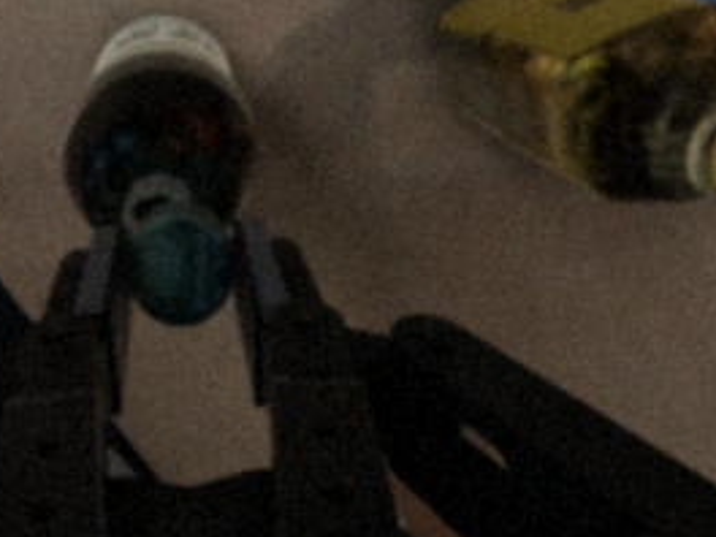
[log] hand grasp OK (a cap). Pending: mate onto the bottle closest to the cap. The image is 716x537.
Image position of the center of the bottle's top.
(159, 223)

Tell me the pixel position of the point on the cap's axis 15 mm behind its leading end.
(179, 272)

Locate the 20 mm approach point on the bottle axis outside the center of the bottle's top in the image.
(158, 260)

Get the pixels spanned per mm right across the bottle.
3.8

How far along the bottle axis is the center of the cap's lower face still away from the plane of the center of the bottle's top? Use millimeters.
21.7 mm

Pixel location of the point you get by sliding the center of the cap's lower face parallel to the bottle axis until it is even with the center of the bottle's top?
(178, 211)

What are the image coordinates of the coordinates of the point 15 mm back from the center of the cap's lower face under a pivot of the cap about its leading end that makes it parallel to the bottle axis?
(181, 285)

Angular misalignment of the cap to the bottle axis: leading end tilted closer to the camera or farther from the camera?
farther

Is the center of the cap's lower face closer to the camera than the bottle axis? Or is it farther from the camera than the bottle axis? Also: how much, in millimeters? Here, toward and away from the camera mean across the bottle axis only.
closer, 3.3 mm
